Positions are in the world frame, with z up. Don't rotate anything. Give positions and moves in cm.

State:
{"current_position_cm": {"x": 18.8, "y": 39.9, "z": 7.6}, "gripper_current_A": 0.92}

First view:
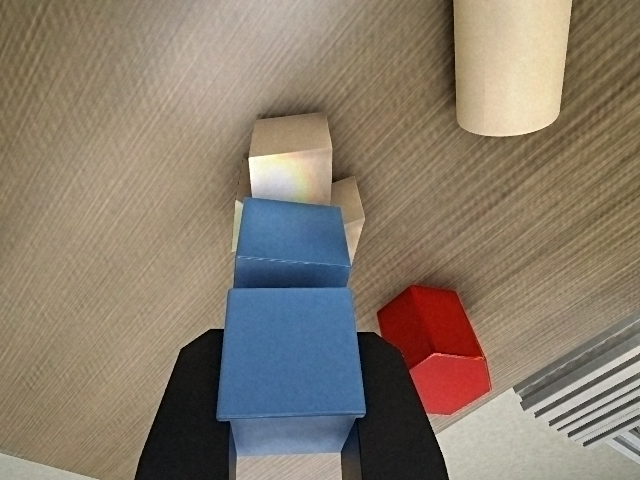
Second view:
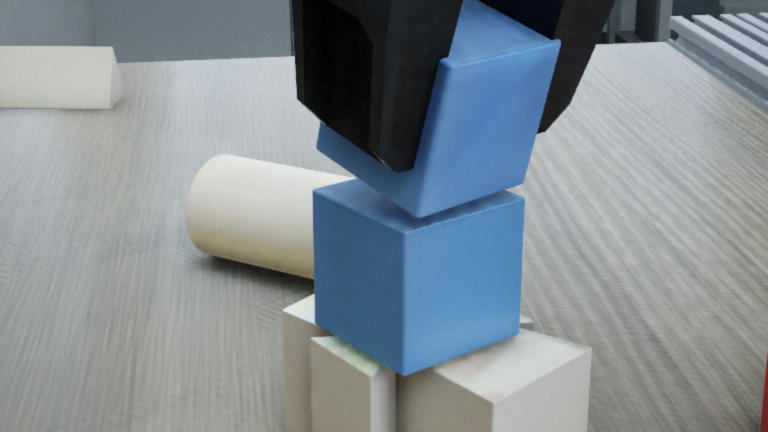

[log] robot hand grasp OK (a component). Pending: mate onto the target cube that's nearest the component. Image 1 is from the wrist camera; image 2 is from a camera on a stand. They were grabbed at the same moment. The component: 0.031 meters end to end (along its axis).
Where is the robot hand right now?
{"x": 18.8, "y": 39.9, "z": 7.6}
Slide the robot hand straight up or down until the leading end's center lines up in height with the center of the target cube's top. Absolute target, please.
{"x": 18.8, "y": 39.9, "z": 7.1}
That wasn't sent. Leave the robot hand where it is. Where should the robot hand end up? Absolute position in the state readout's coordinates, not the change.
{"x": 18.8, "y": 39.9, "z": 7.6}
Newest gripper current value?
0.92 A
